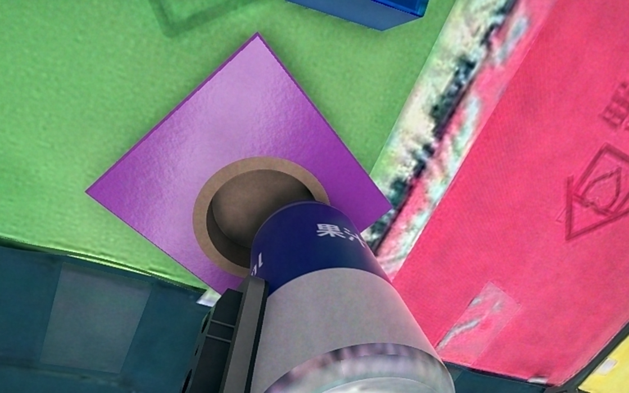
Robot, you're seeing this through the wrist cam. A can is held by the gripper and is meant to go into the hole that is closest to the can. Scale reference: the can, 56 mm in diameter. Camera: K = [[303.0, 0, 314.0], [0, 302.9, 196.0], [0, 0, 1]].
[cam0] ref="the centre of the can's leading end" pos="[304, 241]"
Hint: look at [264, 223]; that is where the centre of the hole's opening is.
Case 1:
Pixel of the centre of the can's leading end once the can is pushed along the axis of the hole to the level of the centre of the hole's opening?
[303, 239]
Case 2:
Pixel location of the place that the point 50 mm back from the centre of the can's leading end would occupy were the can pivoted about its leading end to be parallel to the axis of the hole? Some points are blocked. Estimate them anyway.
[320, 305]
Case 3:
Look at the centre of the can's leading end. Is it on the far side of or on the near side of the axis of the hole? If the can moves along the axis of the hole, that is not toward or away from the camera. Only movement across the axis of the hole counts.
far side
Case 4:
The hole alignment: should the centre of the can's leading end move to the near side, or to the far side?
near side
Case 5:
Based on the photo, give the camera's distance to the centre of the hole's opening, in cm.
16.2 cm
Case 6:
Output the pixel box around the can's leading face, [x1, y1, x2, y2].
[258, 199, 347, 278]
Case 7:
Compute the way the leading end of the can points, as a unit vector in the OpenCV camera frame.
[-0.17, -0.36, 0.92]
